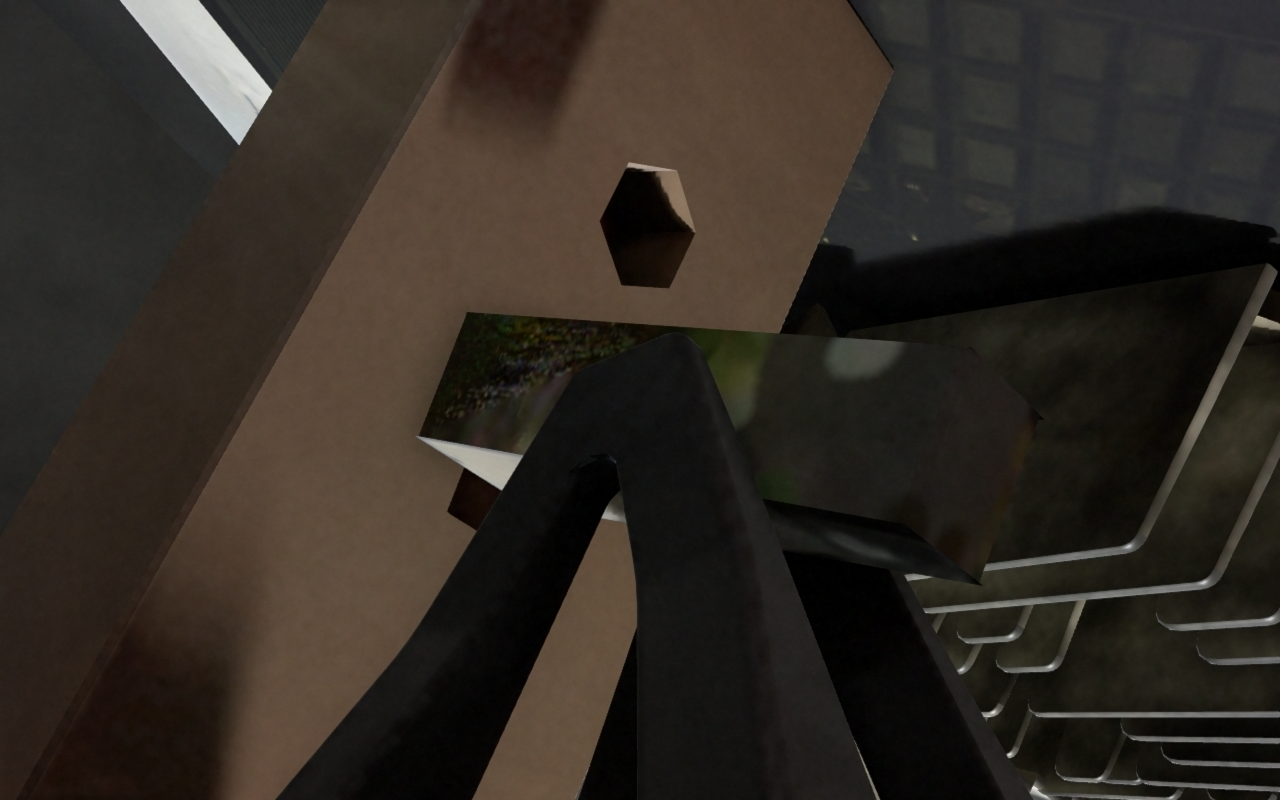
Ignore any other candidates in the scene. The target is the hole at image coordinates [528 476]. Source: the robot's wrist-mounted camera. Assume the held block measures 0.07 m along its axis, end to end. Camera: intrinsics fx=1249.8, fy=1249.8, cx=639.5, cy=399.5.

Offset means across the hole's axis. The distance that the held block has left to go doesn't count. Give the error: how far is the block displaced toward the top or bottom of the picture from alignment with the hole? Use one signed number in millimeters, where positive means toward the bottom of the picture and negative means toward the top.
-8 mm

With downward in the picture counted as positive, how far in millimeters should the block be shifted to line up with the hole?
+8 mm

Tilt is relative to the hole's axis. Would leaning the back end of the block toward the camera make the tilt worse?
Yes

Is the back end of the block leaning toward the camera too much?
Yes

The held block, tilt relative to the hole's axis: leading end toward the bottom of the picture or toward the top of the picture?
Down

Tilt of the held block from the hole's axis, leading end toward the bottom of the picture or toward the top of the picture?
Down

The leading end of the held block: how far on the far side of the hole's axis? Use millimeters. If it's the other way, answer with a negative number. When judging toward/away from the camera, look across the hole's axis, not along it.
-18

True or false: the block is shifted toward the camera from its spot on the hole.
True
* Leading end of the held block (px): [492, 410]
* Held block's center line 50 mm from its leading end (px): [798, 444]
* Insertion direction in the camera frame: [-0.71, -0.11, 0.70]
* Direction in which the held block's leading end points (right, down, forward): [-0.67, -0.06, 0.74]

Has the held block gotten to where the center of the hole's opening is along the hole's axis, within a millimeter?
No
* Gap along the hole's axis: 11 mm
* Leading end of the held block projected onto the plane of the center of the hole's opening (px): [440, 400]
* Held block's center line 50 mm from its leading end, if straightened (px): [815, 467]
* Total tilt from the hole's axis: 4°
